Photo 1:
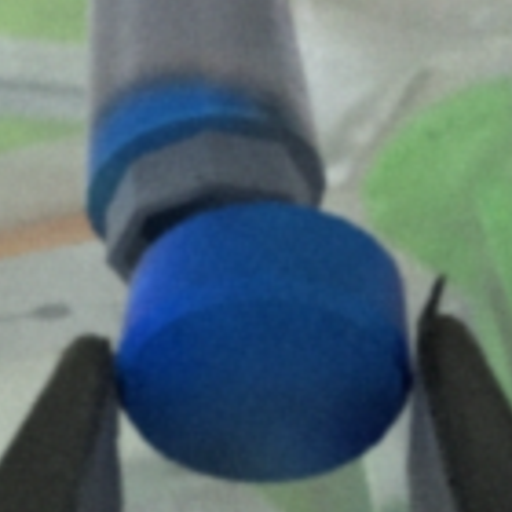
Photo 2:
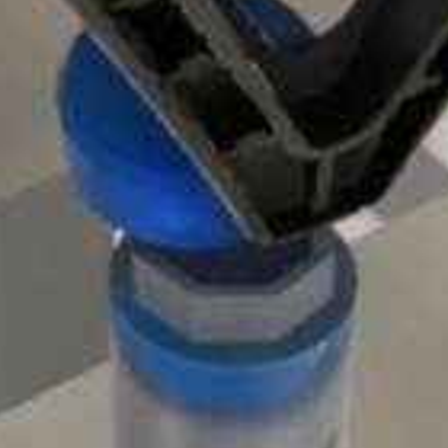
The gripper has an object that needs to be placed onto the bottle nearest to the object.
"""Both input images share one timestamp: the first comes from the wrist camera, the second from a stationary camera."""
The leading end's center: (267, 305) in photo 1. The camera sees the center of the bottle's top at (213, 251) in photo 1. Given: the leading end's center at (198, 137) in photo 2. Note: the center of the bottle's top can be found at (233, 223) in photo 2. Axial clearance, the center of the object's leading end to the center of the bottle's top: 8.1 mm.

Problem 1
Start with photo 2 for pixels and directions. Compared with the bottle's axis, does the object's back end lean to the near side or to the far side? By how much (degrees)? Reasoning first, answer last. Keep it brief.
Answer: Leading end at (198, 137)
10 mm back along its center line: (193, 70)
If it were straight, that would be at (200, 55)
The difference has a component of 12.9 px to the near side
At about 6.64 px/mm, that's 12.9 / 6.64 = 1.9 mm
Its back end leans asin(1.9 / 10) = 11° that way, so its leading end points to the far side
Answer: Near side, 11°

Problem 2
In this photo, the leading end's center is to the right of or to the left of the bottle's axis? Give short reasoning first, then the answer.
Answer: Leading end at (198, 137), bottle at (233, 223)
Gap along the axis ≈ 8.1 mm
Pushed straight on, it lands at (197, 200)
Its miss has a component of 35.6 px left
Scale that way ≈ 10.18 px/mm
Offset = 35.6 / 10.18 = 3.5 mm
Answer: Left

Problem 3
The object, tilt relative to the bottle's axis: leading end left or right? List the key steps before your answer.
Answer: Leading end at (198, 137)
10 mm back along its center line: (193, 70)
If it were straight, that would be at (200, 55)
The difference has a component of 6.1 px left
At about 10.78 px/mm, that's 6.1 / 10.78 = 0.6 mm
Its back end leans asin(0.6 / 10) = 3° that way, so its leading end points right
Answer: Right

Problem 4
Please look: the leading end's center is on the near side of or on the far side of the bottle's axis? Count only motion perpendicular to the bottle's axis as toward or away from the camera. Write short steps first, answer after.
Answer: Photo 2: leading end at (198, 137), bottle at (233, 223)
Photo 1: leading end at (267, 305), bottle at (213, 251)
Let g be the gap along the axis, d the offset away from photo 2's camera, and s the offset to the right in photo 2
s ≈ -3.5 mm
In photo 2 it looks 8.1 mm out along the axis: 0.73 g + 0.68 d + 0.01 s = 8.1
In photo 1 it looks 4.4 mm across the axis (right is positive): 0.89 d - 0.46 s = 4.4
Solving: g = 8.2 mm, d = 3.1 mm
Answer: Far side
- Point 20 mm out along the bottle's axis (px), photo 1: (233, 446)
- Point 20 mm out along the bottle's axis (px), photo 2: (238, 61)
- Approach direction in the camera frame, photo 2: [-0.03, 0.80, 0.59]
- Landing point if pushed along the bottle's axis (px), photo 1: (257, 235)
